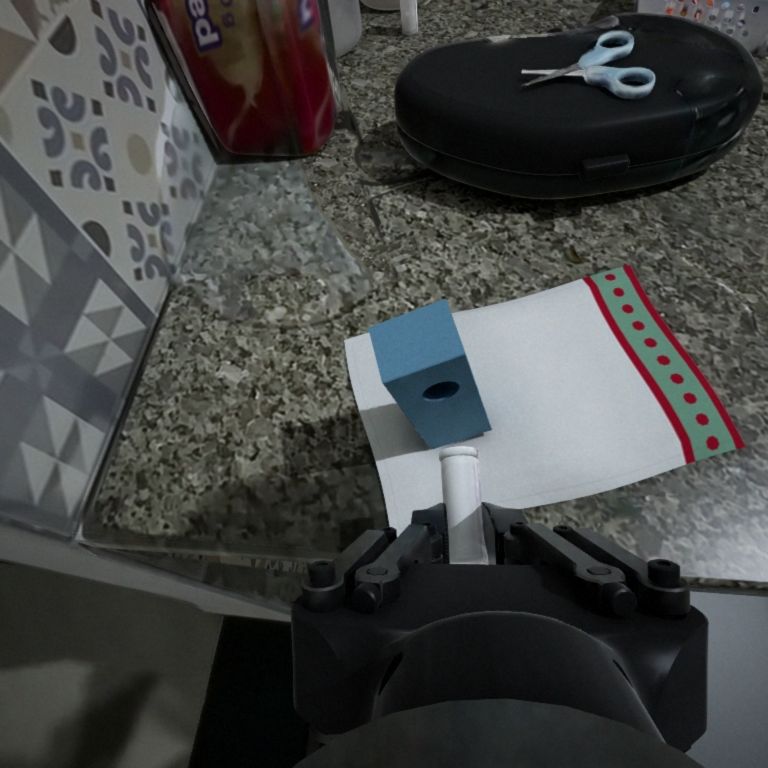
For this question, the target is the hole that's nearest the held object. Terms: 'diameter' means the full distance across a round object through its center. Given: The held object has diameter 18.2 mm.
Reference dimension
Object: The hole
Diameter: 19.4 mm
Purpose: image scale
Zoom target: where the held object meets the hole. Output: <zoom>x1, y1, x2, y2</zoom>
<zoom>330, 330, 650, 650</zoom>
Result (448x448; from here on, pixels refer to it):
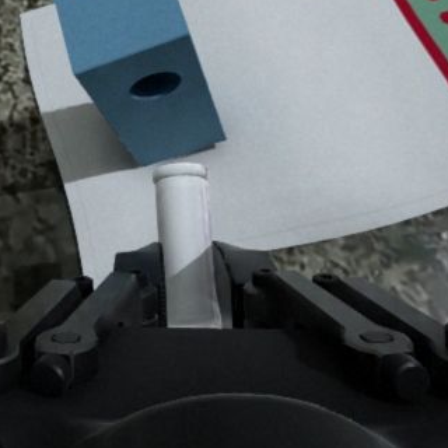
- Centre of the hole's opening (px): [155, 86]
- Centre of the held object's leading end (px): [180, 170]
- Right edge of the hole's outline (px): [181, 78]
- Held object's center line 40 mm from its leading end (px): [189, 297]
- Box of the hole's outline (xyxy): [129, 71, 181, 100]
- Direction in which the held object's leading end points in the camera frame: [-0.01, -0.91, 0.42]
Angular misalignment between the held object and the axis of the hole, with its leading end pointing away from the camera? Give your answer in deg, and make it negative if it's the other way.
-3
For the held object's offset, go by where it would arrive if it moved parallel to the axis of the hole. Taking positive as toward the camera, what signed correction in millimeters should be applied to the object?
-6.5 mm
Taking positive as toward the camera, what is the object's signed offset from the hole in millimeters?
+6.5 mm
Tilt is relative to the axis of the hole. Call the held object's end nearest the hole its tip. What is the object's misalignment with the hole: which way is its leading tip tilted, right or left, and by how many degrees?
Right, 13 degrees
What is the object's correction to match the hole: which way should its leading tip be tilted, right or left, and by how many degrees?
Left, 13 degrees
